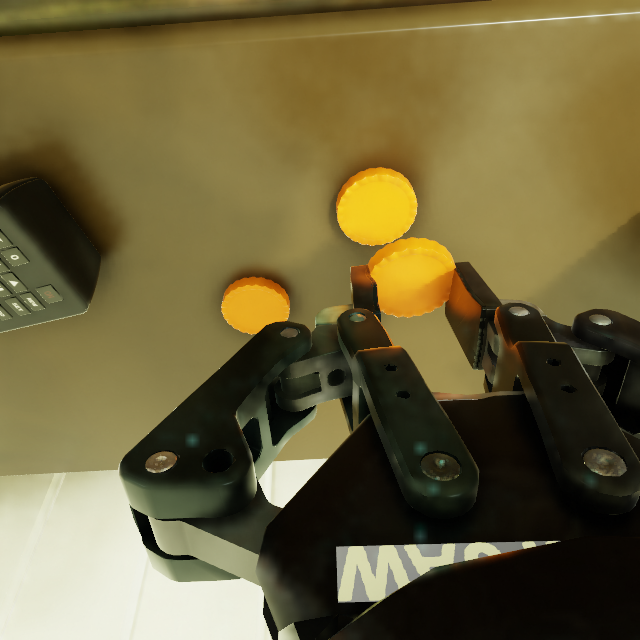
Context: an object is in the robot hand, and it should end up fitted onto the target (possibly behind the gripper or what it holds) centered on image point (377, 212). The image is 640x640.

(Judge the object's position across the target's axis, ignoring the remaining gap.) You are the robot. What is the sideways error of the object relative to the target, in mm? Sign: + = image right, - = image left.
+6.0 mm

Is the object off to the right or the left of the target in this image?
The right

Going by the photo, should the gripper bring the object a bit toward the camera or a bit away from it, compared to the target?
A bit toward the camera, 8.7 mm.

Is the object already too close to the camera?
No
